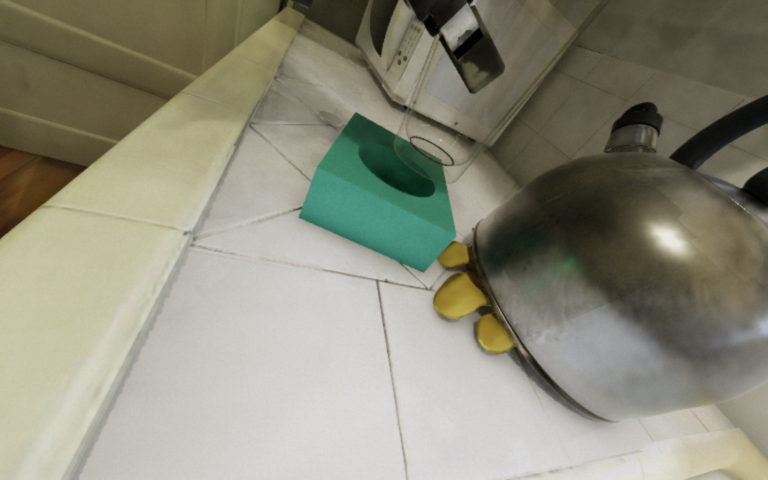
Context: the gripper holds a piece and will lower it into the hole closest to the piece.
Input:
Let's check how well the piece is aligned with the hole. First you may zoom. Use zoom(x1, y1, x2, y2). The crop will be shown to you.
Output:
zoom(250, 0, 570, 320)
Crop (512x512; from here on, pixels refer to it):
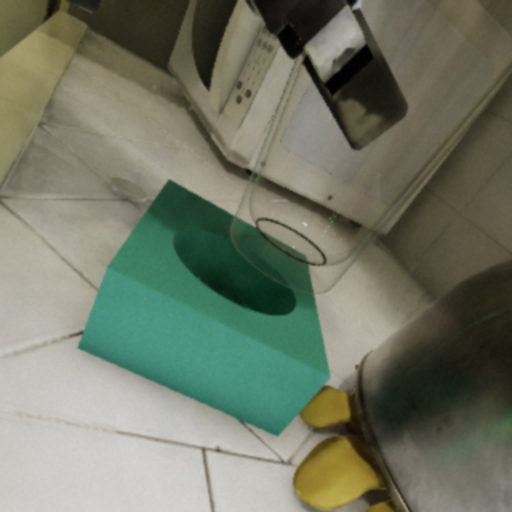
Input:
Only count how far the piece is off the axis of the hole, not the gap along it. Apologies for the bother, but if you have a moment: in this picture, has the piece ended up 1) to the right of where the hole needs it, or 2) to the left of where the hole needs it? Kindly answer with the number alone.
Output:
1
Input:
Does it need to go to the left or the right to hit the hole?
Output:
left
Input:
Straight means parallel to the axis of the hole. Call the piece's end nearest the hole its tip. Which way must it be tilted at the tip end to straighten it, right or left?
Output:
left
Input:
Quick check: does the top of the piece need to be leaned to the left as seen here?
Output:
No.
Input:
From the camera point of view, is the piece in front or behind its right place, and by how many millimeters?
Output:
Behind, 22.3 mm
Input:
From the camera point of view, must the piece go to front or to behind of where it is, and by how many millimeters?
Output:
To front, 22.3 mm
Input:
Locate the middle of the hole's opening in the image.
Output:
[237, 269]
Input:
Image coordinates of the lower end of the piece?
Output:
[279, 261]
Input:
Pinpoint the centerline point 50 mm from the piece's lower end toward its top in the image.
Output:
[333, 172]
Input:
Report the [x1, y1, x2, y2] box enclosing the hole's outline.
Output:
[173, 228, 296, 315]
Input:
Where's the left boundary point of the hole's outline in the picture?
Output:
[177, 232]
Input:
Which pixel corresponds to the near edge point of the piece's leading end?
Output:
[270, 279]
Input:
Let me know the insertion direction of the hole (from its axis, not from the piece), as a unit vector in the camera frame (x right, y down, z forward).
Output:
[-0.45, 0.67, 0.59]
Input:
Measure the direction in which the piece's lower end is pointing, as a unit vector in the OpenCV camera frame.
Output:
[-0.43, 0.69, 0.59]
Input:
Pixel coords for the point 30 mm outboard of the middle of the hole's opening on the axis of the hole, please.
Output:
[267, 217]
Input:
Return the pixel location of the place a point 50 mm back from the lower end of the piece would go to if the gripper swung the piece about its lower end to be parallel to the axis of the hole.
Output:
[335, 173]
